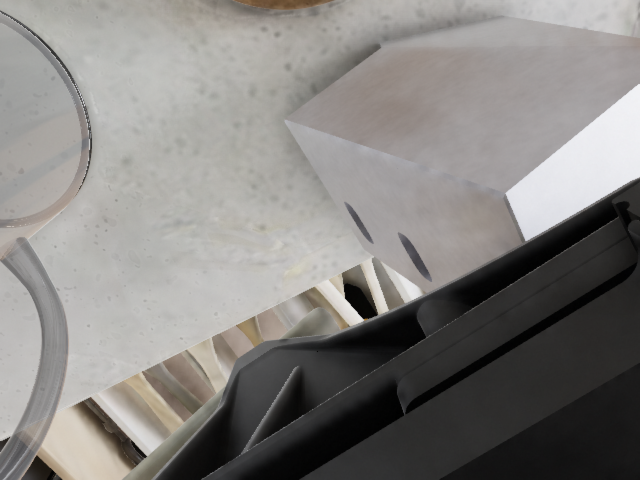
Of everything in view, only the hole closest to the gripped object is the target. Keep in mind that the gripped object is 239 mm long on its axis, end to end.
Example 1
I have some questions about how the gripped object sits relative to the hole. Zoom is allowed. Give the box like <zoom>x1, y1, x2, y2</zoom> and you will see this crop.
<zoom>270, 170, 490, 390</zoom>
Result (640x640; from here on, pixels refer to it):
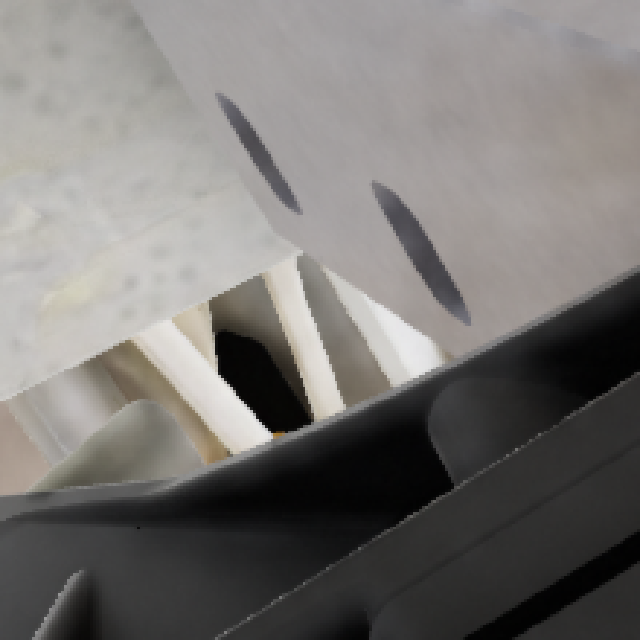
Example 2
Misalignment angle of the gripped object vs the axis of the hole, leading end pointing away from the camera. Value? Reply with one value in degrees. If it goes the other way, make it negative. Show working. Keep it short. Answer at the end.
If it were straight, the gripped object would be seen about 86° from end-on
It's seen about 78° from end-on
Its tail end leans 86 - 78 = 8° closer to the camera, so its leading end points farther from the camera
Answer: +8
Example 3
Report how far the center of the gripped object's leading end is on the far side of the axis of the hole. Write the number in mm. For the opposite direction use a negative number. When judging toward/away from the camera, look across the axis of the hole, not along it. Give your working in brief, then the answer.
Leading end at (190, 447), hole at (422, 254)
Gap along the axis ≈ 35.4 mm
Pushed straight in, it lands at (436, 246)
Its miss has a component of 15.6 px closer to the camera
Scale that way ≈ 2.26 px/mm
Offset = 15.6 / 2.26 = 6.9 mm
Answer: -6.9
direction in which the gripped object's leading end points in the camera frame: [0.75, -0.61, 0.27]
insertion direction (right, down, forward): [0.78, -0.61, 0.14]
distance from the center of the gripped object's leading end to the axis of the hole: 6.9 mm
